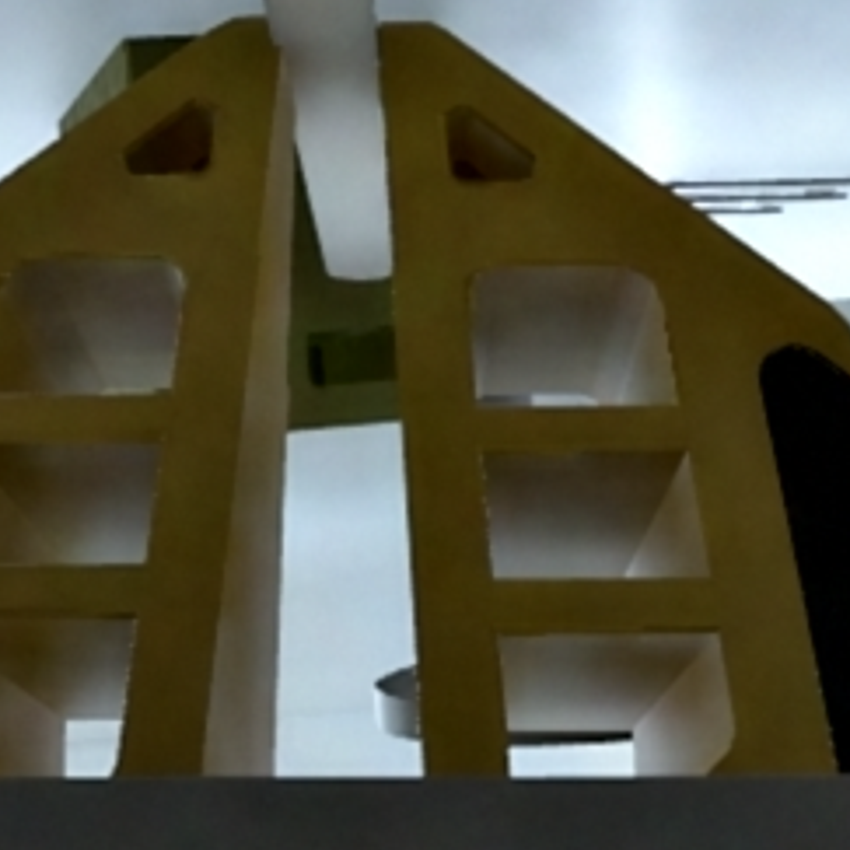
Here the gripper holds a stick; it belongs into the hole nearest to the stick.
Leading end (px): [360, 272]
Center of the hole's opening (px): [358, 355]
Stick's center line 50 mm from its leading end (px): [342, 156]
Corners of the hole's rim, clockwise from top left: [305, 333], [406, 324], [411, 378], [310, 387]
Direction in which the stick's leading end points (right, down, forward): [0.04, 0.20, 0.98]
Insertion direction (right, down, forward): [-0.25, 0.10, 0.96]
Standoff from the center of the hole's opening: 2.9 mm
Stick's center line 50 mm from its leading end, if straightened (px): [528, 216]
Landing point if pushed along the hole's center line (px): [353, 275]
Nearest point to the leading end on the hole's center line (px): [365, 354]
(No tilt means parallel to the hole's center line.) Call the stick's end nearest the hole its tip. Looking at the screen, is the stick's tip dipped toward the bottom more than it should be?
Yes
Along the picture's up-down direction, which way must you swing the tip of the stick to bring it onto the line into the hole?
Upward
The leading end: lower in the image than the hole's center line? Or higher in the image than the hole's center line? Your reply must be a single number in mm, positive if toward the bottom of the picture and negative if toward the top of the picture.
-8.1
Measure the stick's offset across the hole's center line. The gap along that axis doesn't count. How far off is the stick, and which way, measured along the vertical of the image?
8.1 mm toward the top
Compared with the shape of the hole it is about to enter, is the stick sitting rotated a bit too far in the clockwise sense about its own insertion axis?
Yes
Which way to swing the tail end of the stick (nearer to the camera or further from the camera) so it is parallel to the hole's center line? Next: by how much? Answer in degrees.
Further, 15 degrees
